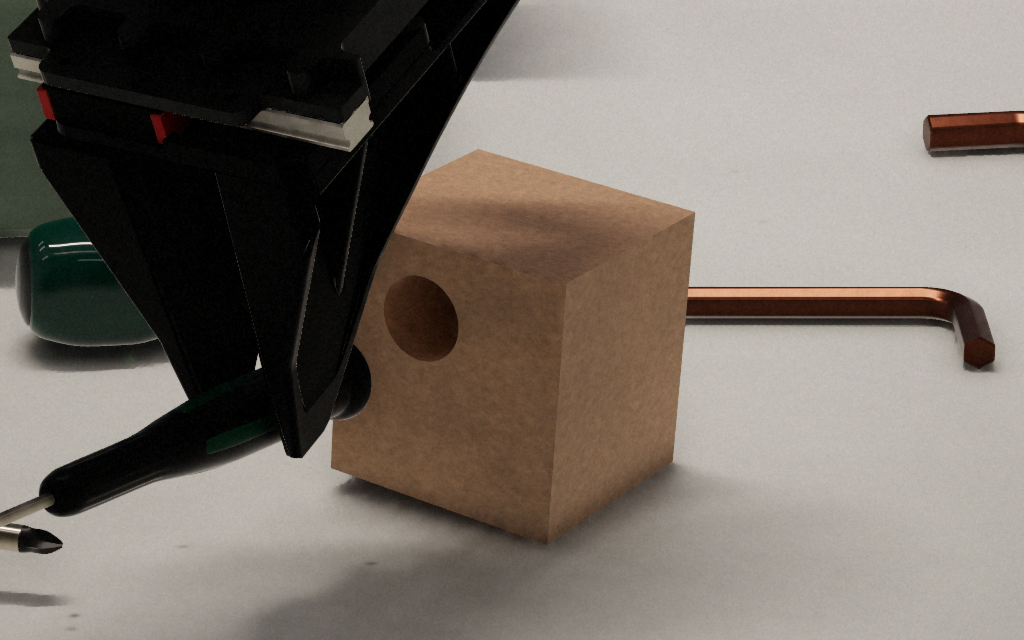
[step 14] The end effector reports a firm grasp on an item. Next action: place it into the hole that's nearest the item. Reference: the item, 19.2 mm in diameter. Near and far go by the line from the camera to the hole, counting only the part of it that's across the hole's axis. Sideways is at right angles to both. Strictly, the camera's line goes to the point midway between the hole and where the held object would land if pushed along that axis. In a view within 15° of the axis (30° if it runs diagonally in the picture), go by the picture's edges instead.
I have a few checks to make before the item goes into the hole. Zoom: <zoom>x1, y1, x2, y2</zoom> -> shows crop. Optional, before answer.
<zoom>100, 140, 550, 590</zoom>
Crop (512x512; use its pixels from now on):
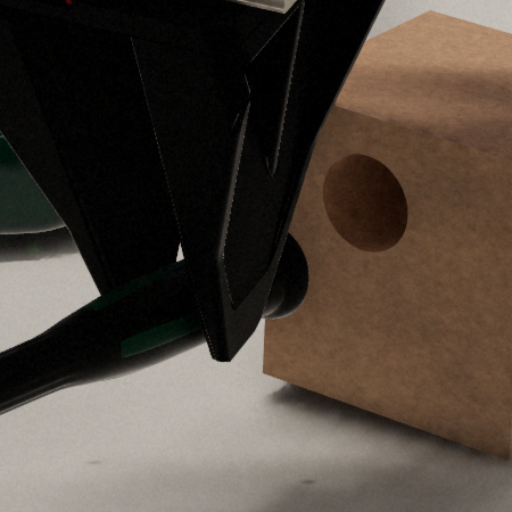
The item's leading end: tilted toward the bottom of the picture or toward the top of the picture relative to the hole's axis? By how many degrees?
3° down
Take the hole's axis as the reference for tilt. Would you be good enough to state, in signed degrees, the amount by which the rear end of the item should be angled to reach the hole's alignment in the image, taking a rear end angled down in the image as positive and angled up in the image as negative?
+3°
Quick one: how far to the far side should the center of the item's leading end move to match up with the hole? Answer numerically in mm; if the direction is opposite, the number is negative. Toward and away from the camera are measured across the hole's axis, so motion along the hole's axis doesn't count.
-5
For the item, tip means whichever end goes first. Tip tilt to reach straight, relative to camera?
3° toward the camera.
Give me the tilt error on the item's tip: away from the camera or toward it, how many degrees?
Away from the camera, 3°
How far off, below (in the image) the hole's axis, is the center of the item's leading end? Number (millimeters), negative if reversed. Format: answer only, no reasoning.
2
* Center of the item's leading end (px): (273, 267)
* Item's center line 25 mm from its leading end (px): (195, 300)
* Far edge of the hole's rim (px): (330, 221)
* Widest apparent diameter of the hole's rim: 103 px
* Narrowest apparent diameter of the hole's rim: 79 px
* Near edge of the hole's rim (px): (400, 184)
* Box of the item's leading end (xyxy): [232, 219, 313, 314]
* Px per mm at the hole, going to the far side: 3.9
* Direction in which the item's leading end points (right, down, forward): [0.53, -0.23, 0.81]
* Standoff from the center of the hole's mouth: 27 mm
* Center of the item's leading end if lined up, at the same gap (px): (284, 246)
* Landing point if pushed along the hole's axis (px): (354, 223)
